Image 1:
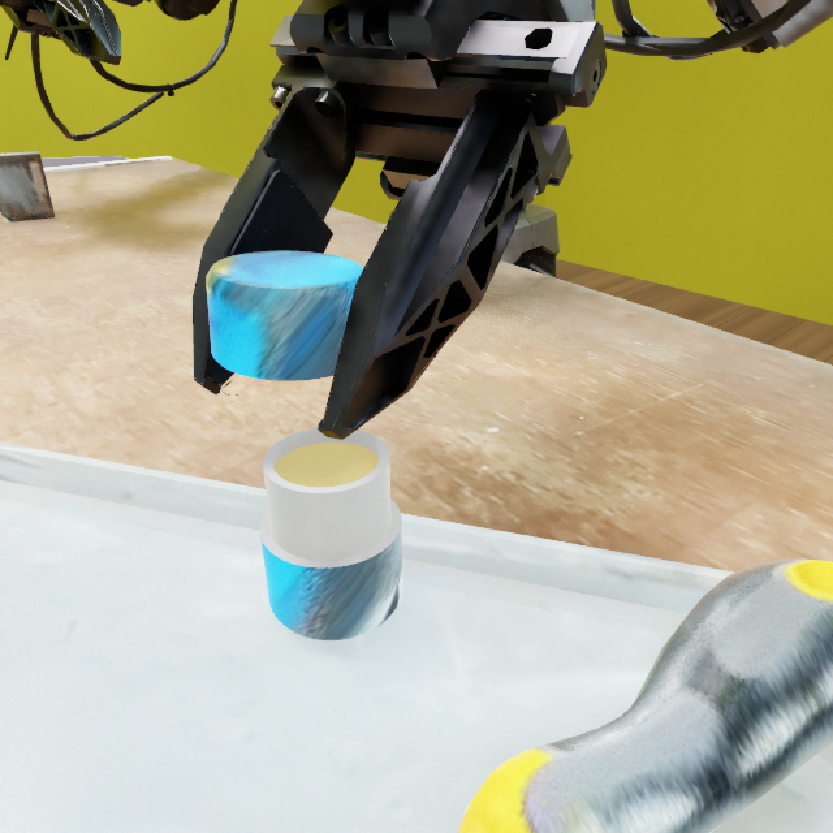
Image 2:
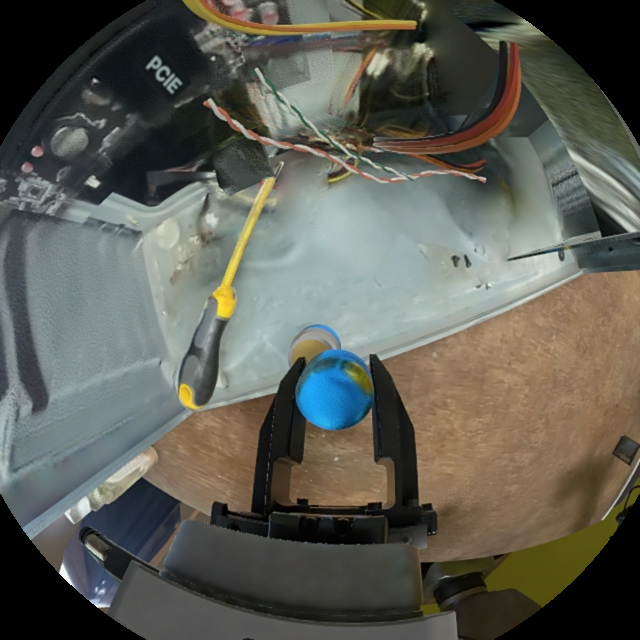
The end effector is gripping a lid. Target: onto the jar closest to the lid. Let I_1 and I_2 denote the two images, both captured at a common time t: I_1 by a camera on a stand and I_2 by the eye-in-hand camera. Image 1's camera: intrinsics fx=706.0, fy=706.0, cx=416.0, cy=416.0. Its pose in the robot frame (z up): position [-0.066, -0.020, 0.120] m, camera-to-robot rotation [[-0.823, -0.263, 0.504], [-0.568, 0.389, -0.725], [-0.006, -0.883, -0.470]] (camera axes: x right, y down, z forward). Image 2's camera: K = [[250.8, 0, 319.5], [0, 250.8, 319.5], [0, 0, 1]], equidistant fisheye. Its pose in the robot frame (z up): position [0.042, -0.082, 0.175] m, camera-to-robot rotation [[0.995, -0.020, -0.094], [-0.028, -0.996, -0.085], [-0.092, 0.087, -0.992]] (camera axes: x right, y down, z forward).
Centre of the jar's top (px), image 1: (326, 457)
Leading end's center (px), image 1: (290, 352)
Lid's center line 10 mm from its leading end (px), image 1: (289, 308)
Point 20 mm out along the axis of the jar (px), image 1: (320, 372)
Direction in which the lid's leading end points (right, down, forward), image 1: [-0.05, 0.90, 0.44]
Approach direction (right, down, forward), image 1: [0.01, 0.88, 0.47]
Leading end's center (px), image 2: (336, 381)
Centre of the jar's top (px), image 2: (311, 359)
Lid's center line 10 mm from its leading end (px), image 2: (335, 390)
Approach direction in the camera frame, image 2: [0.09, -0.09, 0.99]
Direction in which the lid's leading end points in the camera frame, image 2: [0.12, -0.15, 0.98]
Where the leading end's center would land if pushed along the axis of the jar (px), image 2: (337, 370)
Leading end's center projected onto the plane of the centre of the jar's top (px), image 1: (298, 427)

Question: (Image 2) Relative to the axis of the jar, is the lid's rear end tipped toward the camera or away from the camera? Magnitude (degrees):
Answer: 4 degrees away

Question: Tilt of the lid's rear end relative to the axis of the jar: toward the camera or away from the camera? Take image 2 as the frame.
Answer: Away

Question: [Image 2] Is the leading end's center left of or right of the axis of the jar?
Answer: Right

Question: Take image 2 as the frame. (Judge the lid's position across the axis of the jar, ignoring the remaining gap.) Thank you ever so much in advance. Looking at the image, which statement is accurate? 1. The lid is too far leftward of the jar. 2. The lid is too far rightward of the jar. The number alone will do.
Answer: 2

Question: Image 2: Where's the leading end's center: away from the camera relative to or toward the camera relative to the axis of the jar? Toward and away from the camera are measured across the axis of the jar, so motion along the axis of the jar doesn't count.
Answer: Away

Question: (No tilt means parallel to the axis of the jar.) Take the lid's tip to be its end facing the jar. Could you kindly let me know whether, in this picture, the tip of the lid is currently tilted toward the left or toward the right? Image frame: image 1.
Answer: The tip is tilted toward the left.

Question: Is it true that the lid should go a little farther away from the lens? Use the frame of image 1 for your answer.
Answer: No

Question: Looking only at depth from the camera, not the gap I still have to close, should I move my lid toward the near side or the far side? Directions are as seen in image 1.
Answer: Toward the near side.
